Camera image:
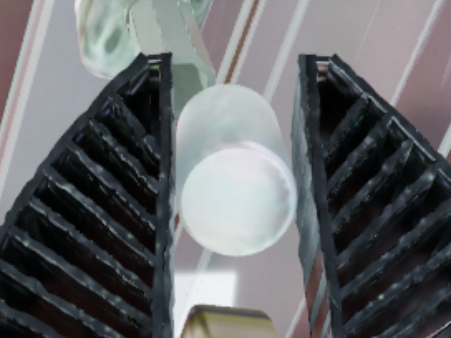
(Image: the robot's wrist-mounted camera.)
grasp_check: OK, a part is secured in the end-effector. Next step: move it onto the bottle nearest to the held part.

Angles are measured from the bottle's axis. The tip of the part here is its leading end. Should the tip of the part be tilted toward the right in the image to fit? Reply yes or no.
no
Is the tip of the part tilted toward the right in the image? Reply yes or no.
yes
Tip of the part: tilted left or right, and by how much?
Right by 4°
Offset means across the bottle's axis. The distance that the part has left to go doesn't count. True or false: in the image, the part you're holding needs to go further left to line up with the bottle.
True
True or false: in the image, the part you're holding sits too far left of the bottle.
False
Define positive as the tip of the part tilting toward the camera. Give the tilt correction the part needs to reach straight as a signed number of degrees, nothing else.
16
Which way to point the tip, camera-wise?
Toward the camera.
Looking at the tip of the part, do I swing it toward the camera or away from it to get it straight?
Toward
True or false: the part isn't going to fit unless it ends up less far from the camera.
True
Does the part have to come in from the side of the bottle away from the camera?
Yes
